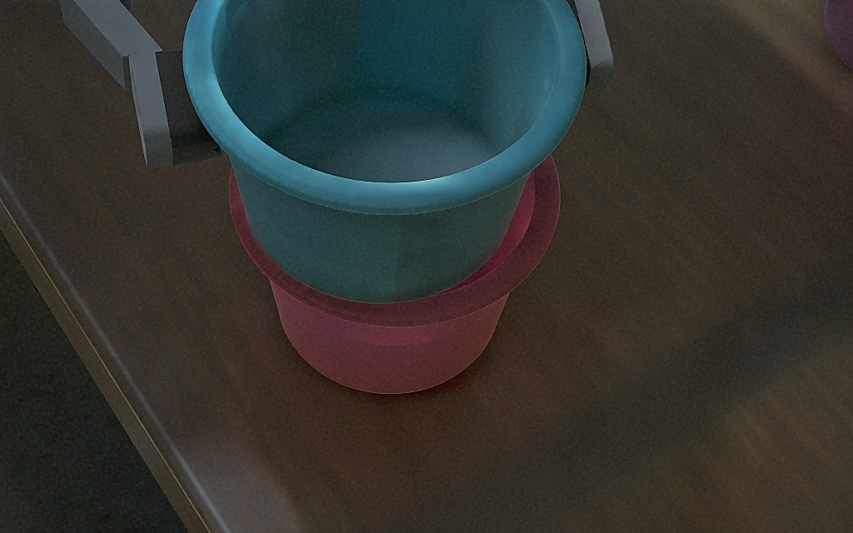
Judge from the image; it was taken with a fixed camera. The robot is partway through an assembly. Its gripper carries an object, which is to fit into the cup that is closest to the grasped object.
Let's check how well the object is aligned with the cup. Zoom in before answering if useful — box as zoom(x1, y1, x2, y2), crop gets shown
zoom(100, 0, 600, 500)
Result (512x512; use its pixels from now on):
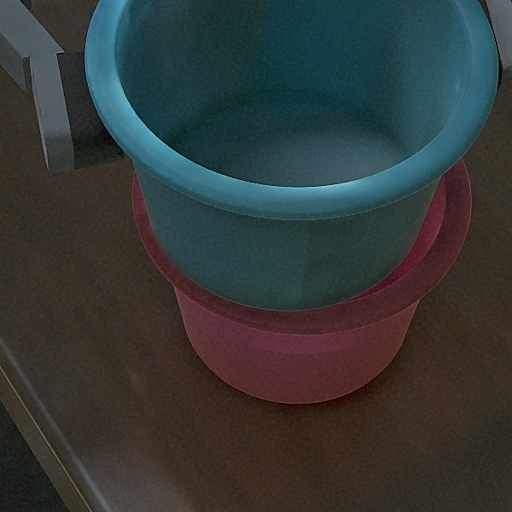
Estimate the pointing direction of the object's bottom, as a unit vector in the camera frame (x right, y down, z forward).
[-0.06, 0.57, 0.82]
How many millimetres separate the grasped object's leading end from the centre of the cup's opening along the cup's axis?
2 mm
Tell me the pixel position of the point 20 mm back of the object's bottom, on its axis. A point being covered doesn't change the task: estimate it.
(288, 136)
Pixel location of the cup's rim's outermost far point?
(307, 76)
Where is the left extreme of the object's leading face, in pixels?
(147, 191)
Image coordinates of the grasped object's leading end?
(285, 198)
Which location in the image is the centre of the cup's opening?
(302, 185)
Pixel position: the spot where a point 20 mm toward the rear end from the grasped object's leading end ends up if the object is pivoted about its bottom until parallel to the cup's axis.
(288, 136)
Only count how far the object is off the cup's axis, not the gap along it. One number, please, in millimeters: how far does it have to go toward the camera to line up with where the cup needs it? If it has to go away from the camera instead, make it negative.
-5 mm
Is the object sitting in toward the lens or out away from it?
in
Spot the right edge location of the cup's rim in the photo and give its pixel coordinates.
(447, 192)
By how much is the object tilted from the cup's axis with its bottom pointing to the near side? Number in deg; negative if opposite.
0
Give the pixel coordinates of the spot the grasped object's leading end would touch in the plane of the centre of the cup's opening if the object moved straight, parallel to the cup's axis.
(285, 205)
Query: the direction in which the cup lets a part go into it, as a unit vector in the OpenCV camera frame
[-0.05, 0.57, 0.82]
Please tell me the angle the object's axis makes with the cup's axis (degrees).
0
